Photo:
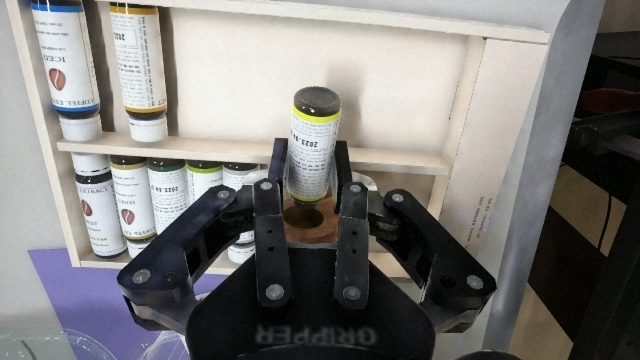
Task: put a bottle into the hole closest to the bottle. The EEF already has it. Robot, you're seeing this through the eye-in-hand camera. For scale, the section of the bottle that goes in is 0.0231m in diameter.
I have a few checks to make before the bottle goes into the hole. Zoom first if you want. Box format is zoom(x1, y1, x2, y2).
zoom(190, 10, 430, 250)
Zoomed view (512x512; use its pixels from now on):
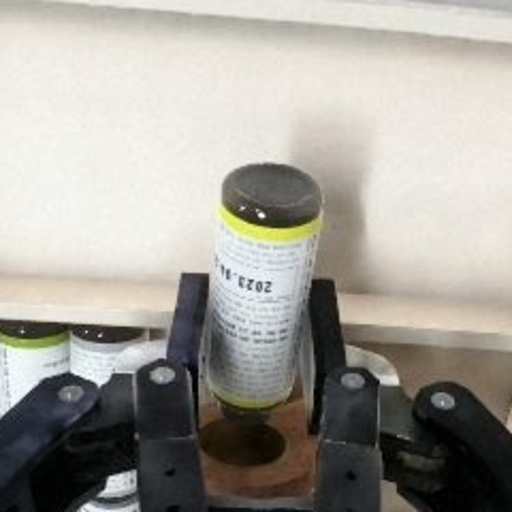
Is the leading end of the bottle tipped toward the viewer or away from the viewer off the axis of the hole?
Away
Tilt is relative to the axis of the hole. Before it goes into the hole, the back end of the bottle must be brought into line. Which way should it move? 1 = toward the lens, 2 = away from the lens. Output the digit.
2
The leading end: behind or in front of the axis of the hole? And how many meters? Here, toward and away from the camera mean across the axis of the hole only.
0.0053 m in front
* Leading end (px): (247, 405)
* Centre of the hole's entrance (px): (241, 440)
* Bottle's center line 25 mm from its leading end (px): (255, 337)
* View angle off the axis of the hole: 57.4°
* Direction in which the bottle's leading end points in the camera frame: [-0.11, 0.74, 0.67]
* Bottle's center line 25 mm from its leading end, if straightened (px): (257, 324)
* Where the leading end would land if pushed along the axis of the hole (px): (241, 450)
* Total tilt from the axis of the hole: 15.0°
